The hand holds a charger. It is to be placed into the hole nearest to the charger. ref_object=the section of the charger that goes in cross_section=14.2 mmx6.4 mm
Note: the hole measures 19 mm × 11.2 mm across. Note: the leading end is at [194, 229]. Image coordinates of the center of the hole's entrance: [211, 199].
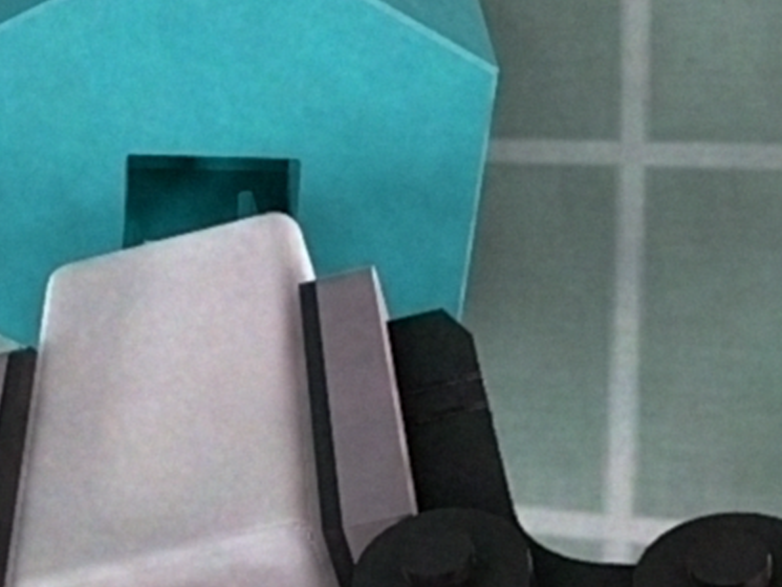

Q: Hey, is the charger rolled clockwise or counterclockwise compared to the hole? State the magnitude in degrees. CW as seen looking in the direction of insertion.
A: Counterclockwise, 19°

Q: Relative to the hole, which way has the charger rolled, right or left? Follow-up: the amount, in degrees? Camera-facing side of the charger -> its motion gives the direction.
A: Left, 19°

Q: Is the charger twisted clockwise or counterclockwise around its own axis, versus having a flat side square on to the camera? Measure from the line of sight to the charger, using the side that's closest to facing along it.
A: Counterclockwise

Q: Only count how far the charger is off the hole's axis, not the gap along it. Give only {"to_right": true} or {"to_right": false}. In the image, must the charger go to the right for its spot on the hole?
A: {"to_right": true}

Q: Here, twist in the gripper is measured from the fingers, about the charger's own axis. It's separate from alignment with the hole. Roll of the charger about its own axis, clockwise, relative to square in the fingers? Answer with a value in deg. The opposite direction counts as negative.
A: -1

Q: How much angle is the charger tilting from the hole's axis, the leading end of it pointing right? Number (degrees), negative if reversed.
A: 1

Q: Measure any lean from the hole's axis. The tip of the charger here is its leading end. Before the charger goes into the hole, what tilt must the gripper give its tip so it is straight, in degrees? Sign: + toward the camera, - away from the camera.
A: +3°
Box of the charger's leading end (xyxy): [122, 187, 267, 269]
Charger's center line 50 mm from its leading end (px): [190, 529]
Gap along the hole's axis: 5.1 mm
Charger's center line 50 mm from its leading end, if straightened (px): [198, 556]
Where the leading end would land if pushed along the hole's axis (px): [194, 203]
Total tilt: 4°
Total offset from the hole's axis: 1.9 mm
